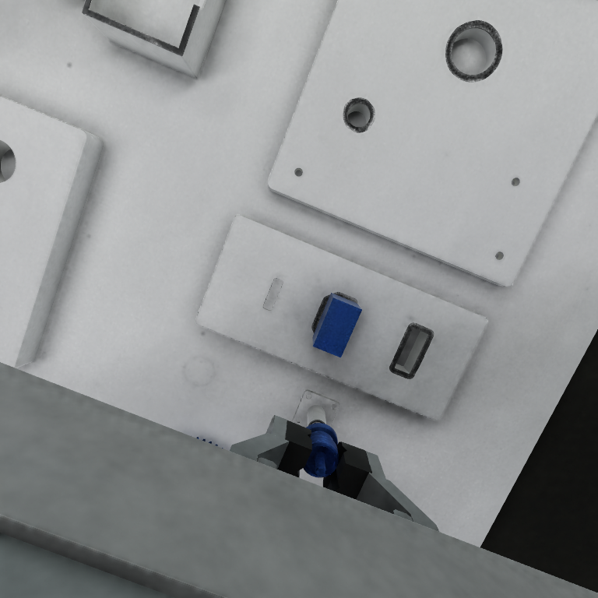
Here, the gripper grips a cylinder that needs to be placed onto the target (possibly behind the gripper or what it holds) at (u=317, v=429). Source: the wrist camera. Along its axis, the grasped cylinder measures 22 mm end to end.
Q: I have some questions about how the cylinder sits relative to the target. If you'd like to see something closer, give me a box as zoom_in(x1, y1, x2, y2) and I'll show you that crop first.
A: zoom_in(260, 380, 380, 500)
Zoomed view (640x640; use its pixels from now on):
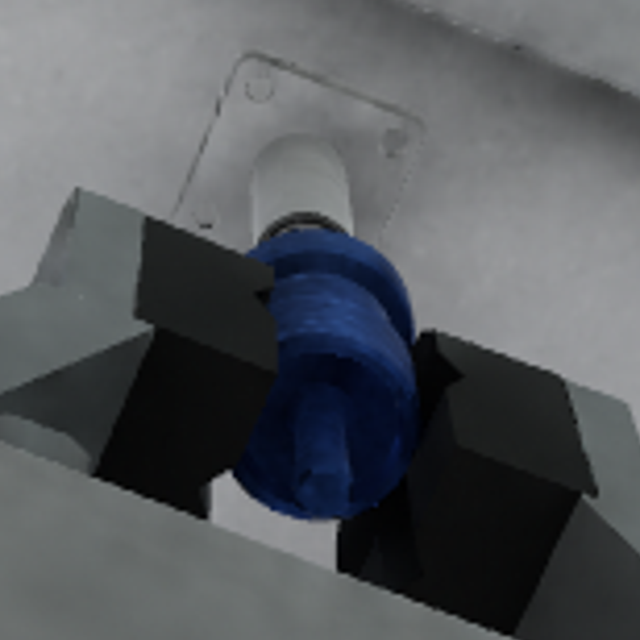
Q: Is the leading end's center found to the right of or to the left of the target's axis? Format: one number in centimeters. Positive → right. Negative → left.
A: 0.0
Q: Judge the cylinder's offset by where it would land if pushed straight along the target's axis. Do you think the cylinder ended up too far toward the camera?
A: Yes
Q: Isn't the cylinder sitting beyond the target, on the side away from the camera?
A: No
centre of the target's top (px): (305, 264)
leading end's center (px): (312, 317)
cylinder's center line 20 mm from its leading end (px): (324, 477)
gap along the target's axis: 1.5 cm
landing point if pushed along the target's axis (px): (305, 225)
